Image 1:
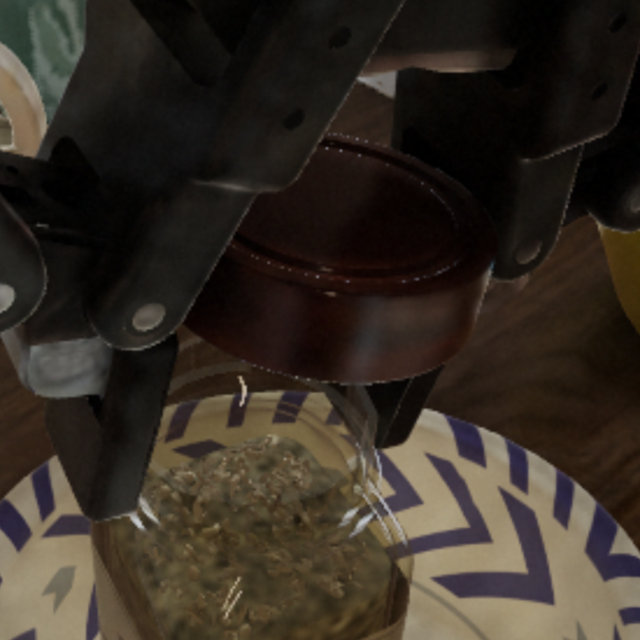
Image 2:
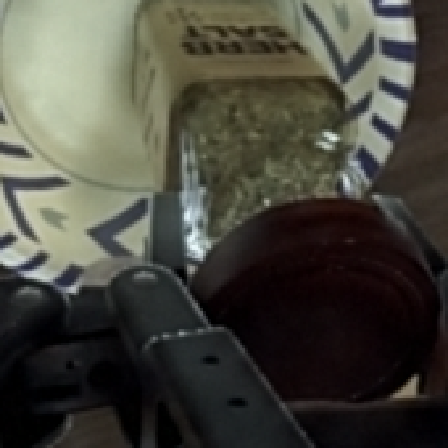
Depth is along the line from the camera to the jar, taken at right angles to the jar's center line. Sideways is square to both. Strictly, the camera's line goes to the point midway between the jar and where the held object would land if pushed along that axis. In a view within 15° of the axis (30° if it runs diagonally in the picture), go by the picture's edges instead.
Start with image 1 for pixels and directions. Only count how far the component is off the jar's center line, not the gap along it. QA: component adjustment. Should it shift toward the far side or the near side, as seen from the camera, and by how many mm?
Far side, 0.9 mm
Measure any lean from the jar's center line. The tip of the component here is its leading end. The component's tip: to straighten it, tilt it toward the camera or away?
Away, by 5°.
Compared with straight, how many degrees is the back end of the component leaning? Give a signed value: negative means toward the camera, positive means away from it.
+5°
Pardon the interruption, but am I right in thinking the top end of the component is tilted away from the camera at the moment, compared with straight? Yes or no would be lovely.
Yes
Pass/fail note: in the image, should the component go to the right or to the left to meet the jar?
To the left
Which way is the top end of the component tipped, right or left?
It's tipped right.
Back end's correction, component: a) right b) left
b
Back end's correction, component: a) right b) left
b
